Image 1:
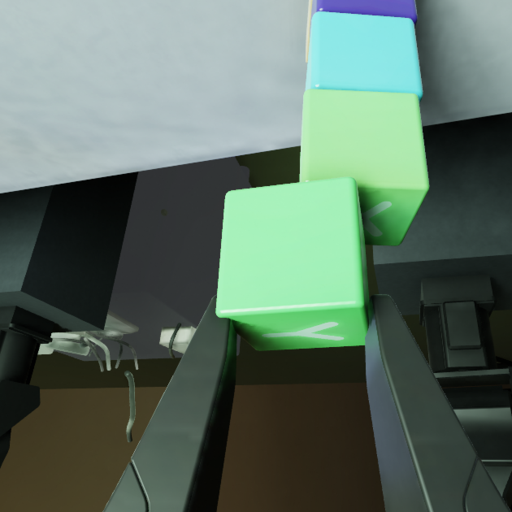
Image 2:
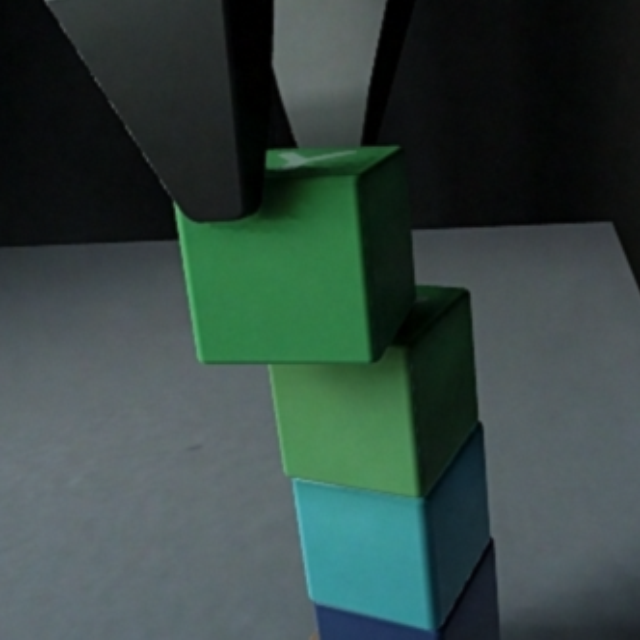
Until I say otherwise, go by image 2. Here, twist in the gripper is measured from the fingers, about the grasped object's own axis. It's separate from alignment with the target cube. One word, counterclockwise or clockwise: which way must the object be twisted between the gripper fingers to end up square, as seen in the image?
clockwise
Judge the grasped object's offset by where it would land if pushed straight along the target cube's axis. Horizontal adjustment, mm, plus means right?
10.0 mm
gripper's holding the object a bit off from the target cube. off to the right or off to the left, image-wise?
to the left
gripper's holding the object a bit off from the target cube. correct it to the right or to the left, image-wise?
to the right
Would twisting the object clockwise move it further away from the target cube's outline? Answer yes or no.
No
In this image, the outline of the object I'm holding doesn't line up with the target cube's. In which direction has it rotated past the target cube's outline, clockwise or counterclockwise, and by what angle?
Counterclockwise, 13.1°.
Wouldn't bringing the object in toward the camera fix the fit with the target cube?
No
